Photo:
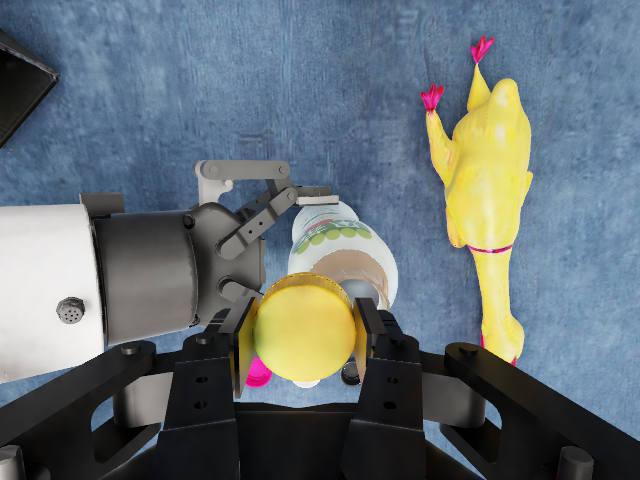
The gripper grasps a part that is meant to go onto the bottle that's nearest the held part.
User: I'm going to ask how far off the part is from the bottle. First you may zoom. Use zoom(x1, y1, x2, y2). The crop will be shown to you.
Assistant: zoom(140, 160, 430, 450)
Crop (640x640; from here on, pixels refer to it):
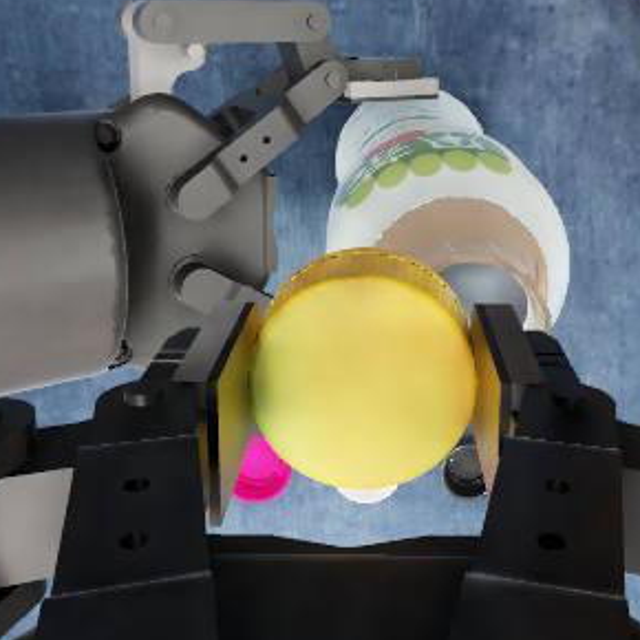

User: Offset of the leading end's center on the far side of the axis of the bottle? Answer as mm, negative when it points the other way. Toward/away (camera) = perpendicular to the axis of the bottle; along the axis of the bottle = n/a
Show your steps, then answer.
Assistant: Leading end at [365, 348], bottle at [471, 333]
Gap along the axis ≈ 15.2 mm
Pushed straight on, it lands at [363, 319]
Its miss has a component of 40.1 px nearer to the camera
Scale that way ≈ 4.63 px/mm
Offset = 40.1 / 4.63 = 8.7 mm
Final answer: -8.7

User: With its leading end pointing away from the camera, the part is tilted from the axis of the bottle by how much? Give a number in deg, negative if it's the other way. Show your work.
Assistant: Leading end at [365, 348]
10 mm back along its center line: [363, 370]
If it were straight, that would be at [367, 370]
The difference has a component of 1.1 px nearer to the camera
At about 5.39 px/mm, that's 1.1 / 5.39 = 0.2 mm
Its back end leans asin(0.2 / 10) = 1° that way, so its leading end points further from the camera
Final answer: 1

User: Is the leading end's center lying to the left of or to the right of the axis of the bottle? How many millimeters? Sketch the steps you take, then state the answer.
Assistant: Leading end at [365, 348], bottle at [471, 333]
Gap along the axis ≈ 15.2 mm
Pushed straight on, it lands at [363, 319]
Its miss has a component of 101.9 px to the left
Scale that way ≈ 4.9 px/mm
Offset = 101.9 / 4.9 = 20.8 mm
Final answer: left, 20.8 mm

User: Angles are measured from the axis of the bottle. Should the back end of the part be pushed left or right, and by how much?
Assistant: Right, 3°

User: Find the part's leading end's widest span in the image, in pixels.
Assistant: 211 px

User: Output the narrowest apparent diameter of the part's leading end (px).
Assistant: 198 px

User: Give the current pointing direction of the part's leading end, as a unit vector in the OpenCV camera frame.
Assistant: [-0.01, -0.18, 0.98]
